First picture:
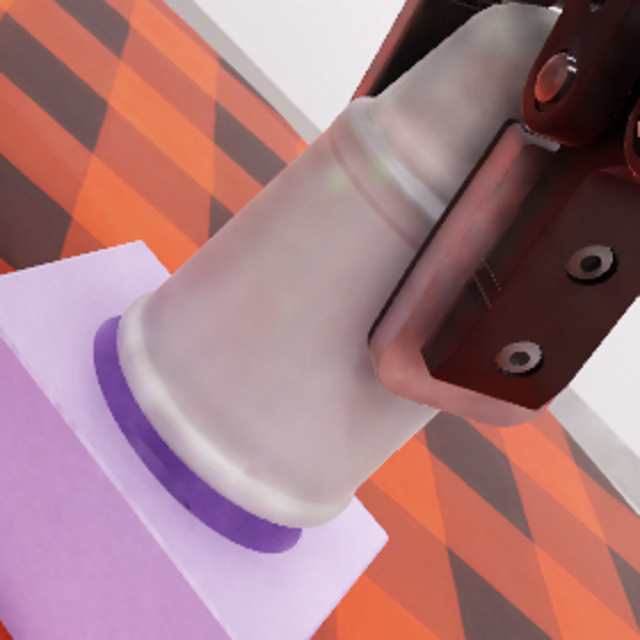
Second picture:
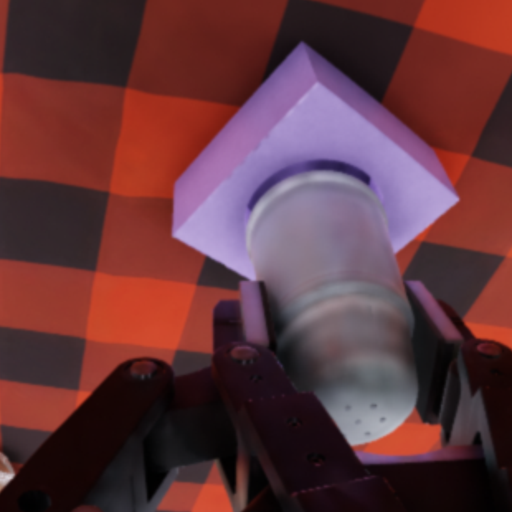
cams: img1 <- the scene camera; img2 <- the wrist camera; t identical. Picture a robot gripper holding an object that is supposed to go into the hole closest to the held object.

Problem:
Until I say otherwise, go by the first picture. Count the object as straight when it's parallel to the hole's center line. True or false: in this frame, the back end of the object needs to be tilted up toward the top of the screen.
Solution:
False
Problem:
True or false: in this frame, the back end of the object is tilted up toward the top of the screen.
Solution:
True
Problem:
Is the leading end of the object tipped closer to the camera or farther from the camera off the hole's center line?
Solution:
Farther
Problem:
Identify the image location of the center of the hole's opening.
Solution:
[199, 427]
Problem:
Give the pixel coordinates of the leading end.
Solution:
[227, 410]
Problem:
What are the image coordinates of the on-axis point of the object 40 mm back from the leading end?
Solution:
[417, 232]
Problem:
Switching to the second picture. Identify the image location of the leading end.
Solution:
[316, 232]
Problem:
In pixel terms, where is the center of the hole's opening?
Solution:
[315, 219]
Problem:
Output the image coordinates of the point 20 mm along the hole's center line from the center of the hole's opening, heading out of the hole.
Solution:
[325, 262]
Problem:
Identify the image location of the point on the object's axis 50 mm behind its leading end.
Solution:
[343, 348]
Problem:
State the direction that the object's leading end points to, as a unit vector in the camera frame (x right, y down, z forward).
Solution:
[0.03, -0.64, 0.76]
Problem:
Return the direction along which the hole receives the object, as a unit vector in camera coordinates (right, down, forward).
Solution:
[0.01, -0.71, 0.70]
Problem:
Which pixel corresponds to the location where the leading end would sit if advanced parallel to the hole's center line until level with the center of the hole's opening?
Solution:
[314, 220]
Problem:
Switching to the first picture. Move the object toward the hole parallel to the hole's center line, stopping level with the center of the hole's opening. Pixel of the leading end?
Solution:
[202, 430]
